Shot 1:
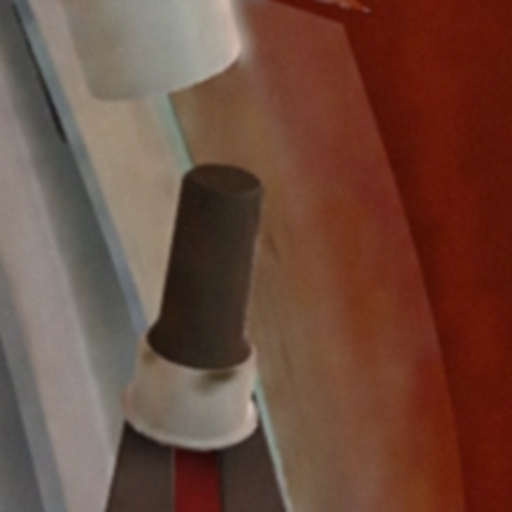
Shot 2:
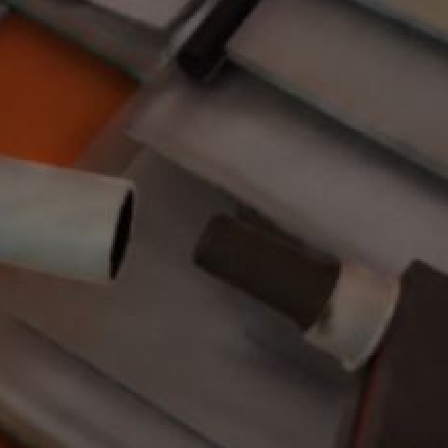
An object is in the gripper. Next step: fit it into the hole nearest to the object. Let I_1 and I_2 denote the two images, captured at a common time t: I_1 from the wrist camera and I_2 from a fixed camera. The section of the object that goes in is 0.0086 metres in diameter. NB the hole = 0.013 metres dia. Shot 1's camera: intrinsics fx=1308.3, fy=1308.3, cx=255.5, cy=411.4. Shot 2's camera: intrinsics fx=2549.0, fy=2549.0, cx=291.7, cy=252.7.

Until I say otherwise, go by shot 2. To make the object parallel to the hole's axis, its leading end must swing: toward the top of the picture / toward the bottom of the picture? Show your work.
Leading end at (204, 237)
20 mm back along its center line: (329, 301)
If it were straight, that would be at (344, 266)
The difference has a component of 37.2 px toward the bottom of the picture
At about 7.18 px/mm, that's 37.2 / 7.18 = 5.2 mm
Its back end leans asin(5.2 / 20) = 15° that way, so its leading end points toward the top of the picture
Final answer: down

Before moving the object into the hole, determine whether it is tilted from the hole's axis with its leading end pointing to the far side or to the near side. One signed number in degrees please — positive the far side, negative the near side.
-19

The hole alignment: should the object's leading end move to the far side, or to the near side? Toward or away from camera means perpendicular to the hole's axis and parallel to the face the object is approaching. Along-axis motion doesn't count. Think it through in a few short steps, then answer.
Shot 2: leading end at (204, 237), hole at (122, 234)
Shot 1: leading end at (224, 178), hole at (164, 71)
Let g be the gap along the axis, d the offset away from shot 2's camera, and s the offset downward in shot 2
s ≈ -1.9 mm
In shot 2 it looks 11.2 mm out along the axis: 0.98 g + 0.18 d = 11.2
In shot 1 it looks 2.5 mm across the axis (right is positive): -0.62 d - 0.79 s = 2.5
Solving: g = 11.7 mm, d = -1.6 mm
Final answer: far side

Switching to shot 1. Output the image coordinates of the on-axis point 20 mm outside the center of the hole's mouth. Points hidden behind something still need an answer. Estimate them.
(222, 260)

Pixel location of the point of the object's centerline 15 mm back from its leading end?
(204, 312)

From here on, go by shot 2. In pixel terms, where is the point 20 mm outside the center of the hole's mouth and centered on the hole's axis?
(261, 263)

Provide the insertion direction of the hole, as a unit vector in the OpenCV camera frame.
[-0.97, -0.20, 0.12]

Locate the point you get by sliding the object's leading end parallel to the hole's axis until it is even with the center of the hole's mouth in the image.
(123, 220)

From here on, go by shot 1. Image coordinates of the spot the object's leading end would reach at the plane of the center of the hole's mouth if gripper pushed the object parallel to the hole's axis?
(190, 63)

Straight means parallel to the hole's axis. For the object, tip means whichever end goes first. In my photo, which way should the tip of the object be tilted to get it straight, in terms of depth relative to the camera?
Away from the camera

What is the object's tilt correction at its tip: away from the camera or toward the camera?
The tip needs 5° away from the camera.
